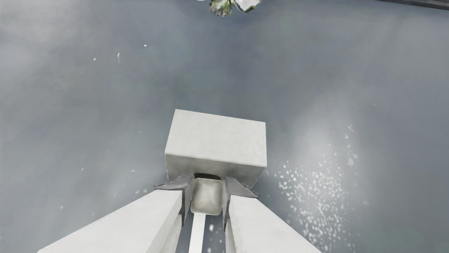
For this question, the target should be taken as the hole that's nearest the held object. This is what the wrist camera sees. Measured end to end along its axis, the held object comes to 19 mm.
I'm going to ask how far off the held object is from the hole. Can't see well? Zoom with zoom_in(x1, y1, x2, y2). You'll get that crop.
zoom_in(160, 140, 260, 240)
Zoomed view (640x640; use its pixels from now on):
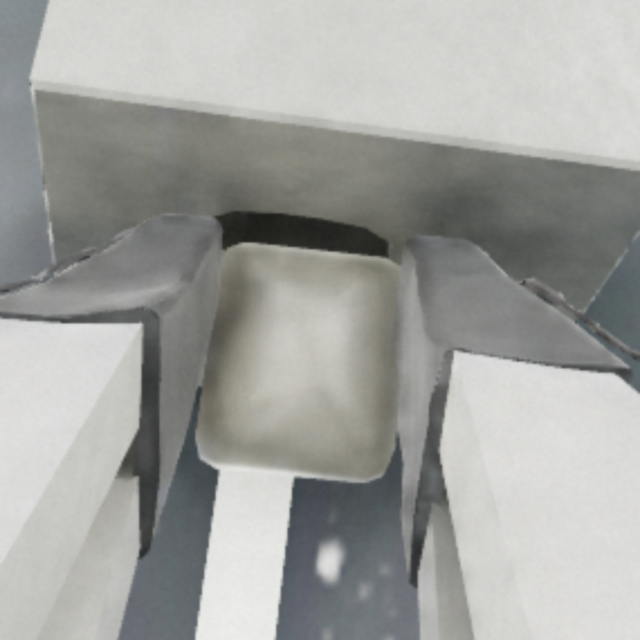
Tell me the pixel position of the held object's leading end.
(313, 256)
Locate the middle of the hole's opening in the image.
(295, 241)
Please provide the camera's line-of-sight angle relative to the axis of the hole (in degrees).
67 degrees
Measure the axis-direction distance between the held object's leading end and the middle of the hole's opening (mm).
1 mm
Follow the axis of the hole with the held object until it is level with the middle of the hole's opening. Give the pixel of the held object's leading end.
(315, 243)
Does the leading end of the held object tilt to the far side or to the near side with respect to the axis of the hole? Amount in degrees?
near side, 3 degrees
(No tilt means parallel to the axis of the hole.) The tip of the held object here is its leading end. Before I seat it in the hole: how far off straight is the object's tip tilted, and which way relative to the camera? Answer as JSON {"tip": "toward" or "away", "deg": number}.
{"tip": "toward", "deg": 3}
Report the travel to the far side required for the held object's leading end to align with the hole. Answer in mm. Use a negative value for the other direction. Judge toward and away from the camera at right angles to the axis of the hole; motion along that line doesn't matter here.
0
